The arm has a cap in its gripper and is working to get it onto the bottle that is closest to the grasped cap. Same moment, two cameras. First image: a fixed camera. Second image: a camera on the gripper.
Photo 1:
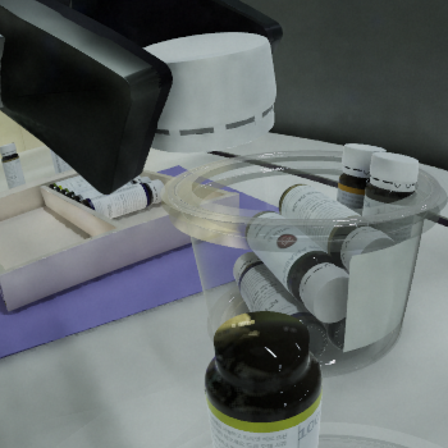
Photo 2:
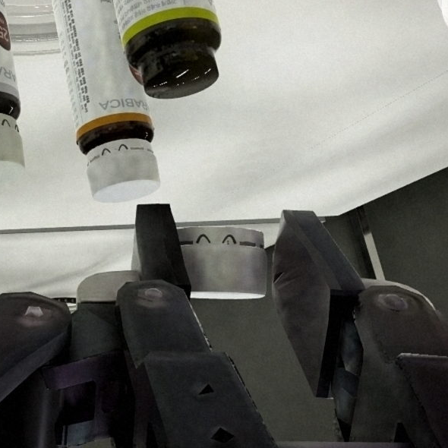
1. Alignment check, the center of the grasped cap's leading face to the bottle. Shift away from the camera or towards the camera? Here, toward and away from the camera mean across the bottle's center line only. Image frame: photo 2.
away

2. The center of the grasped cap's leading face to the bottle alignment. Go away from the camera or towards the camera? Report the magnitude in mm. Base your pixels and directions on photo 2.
away, 6.1 mm

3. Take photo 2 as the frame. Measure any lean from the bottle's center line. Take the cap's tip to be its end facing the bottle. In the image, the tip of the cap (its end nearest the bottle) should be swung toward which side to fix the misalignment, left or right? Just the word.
left

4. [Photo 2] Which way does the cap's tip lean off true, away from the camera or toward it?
Toward
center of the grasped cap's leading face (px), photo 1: [208, 126]
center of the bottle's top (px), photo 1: [261, 336]
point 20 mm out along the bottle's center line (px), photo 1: [255, 236]
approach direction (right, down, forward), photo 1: [0.12, 0.83, 0.54]
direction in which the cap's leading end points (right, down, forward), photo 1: [0.15, 0.68, 0.72]
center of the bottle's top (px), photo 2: [181, 82]
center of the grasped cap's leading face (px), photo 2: [215, 232]
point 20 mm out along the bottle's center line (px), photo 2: [199, 160]
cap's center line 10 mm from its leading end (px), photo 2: [215, 279]
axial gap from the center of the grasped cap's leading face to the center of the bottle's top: 38.7 mm
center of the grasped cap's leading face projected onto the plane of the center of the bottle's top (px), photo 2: [178, 73]
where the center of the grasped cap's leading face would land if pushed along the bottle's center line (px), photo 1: [231, 332]
